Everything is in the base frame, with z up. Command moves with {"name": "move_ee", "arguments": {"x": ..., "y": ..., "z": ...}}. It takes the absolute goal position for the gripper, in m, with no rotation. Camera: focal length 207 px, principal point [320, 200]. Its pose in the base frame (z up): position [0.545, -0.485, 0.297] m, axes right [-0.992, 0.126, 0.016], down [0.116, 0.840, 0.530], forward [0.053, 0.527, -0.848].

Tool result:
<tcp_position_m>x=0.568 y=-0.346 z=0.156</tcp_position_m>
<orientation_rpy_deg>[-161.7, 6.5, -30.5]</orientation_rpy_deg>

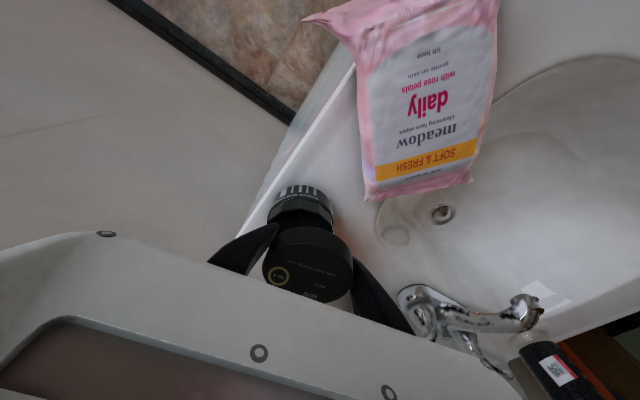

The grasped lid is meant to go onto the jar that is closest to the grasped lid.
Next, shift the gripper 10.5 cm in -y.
{"name": "move_ee", "arguments": {"x": 0.568, "y": -0.451, "z": 0.156}}
